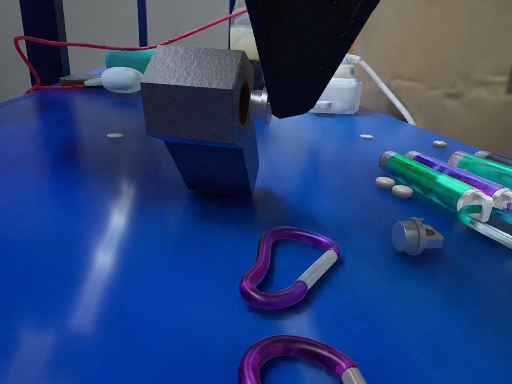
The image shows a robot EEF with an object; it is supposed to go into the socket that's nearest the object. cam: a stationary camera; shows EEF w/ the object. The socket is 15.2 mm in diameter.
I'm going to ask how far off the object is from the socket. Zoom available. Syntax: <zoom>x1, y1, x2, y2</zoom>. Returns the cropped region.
<zoom>200, 50, 300, 150</zoom>
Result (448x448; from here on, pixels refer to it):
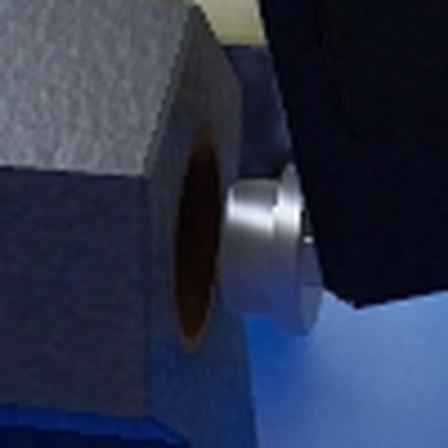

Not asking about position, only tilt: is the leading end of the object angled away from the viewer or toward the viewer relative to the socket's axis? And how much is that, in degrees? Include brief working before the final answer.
If it were straight, the object would be seen about 79° from end-on
It's seen about 78° from end-on
Its rear end leans 79 - 78 = 1° toward the viewer, so its leading end points away from the viewer
So: 1° away
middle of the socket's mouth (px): (198, 239)
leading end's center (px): (232, 247)
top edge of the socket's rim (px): (206, 137)
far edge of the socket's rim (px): (218, 241)
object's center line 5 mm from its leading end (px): (297, 250)
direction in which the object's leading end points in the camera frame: [-0.98, -0.09, 0.18]
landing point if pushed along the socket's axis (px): (193, 243)
